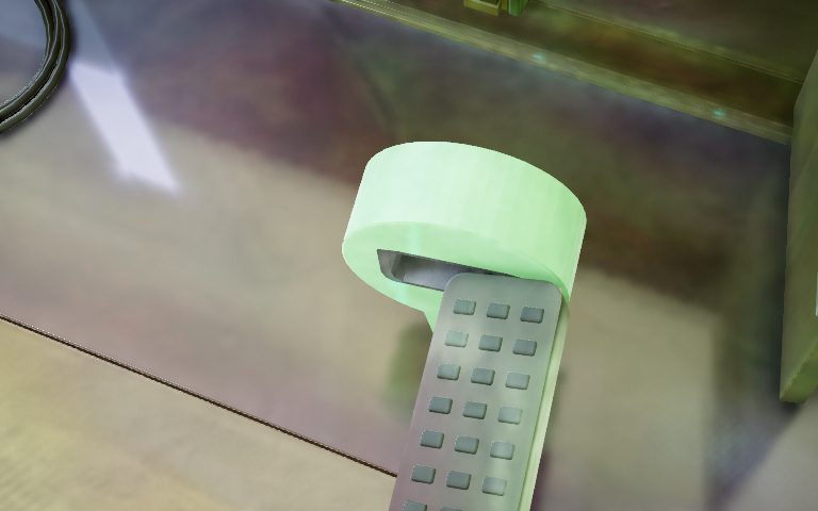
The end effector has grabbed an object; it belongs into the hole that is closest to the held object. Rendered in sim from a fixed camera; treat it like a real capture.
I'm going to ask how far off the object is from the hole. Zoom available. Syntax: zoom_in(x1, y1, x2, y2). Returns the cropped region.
zoom_in(250, 61, 700, 511)
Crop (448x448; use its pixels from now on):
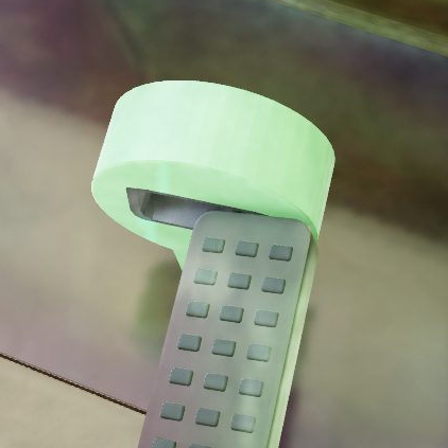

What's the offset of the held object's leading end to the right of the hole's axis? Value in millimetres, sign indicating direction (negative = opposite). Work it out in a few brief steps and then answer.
Leading end at (260, 224), hole at (202, 217)
Gap along the axis ≈ 1.7 mm
Pushed straight in, it lands at (261, 219)
Its miss has a component of 57.5 px to the right
Scale that way ≈ 2.6 px/mm
Offset = 57.5 / 2.6 = 22.1 mm
Answer: 22.1

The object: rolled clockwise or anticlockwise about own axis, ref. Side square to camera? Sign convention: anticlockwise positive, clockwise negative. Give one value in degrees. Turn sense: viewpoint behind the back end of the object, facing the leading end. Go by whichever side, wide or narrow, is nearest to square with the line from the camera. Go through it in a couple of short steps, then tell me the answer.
Across its leading end, its midline runs from (211, 218) to (310, 229)
Square to the camera, that would run from (210, 212) to (311, 235)
So it's rolled about 17° anticlockwise
Answer: 17

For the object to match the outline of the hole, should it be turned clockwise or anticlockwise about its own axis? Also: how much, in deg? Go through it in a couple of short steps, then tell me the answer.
Across its leading end, its midline runs from (211, 218) to (310, 229)
Matched to the hole, that would run from (209, 214) to (311, 234)
So it's rolled about 13° anticlockwise
Answer: 13° clockwise

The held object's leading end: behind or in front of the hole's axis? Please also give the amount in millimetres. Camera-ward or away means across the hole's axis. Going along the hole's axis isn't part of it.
11.5 mm in front

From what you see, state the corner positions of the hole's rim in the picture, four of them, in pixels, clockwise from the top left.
(136, 189), (268, 216), (267, 243), (141, 217)

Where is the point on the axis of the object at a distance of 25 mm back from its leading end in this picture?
(246, 284)

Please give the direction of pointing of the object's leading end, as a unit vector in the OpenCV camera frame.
[0.24, -0.89, 0.40]

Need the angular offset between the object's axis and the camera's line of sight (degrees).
67

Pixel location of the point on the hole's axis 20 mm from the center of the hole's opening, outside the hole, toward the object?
(190, 263)
